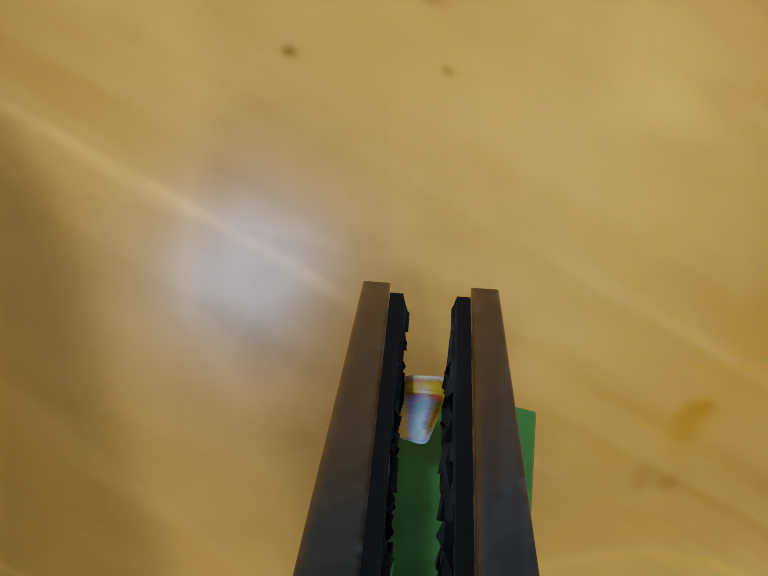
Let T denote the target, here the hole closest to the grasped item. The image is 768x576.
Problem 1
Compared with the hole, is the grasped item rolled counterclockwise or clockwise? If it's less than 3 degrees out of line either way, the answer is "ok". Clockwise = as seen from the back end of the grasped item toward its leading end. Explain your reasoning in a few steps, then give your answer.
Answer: Across its leading end, its midline runs from (396, 433) to (428, 440)
Matched to the hole, that would run from (396, 434) to (428, 440)
So it's rolled about 1° clockwise
Answer: ok

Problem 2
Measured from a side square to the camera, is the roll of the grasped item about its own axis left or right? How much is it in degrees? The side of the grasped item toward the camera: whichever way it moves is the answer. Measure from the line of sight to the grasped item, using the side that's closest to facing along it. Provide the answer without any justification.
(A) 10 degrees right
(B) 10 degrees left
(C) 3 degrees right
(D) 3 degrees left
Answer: C

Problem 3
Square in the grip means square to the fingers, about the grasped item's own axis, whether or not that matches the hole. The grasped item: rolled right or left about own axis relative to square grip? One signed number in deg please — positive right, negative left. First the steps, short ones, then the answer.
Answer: Across its leading end, its midline runs from (396, 433) to (428, 440)
Square in the fingers, that would run from (396, 435) to (428, 439)
So it's rolled about 6° left
Answer: -6

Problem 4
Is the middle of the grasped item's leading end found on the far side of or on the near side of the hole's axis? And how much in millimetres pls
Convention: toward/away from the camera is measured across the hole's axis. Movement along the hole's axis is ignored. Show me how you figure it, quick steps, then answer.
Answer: Leading end at (412, 437), hole at (370, 564)
Gap along the axis ≈ 30.2 mm
Pushed straight in, it lands at (379, 524)
Its miss has a component of 40.2 px to the far side
Scale that way ≈ 4.91 px/mm
Offset = 40.2 / 4.91 = 8.2 mm
Answer: far side, 8.2 mm

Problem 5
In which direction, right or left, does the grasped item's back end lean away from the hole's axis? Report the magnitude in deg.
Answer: left, 4 degrees

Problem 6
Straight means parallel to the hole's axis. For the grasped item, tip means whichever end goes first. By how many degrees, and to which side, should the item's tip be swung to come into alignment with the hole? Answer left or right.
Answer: 4 degrees, left
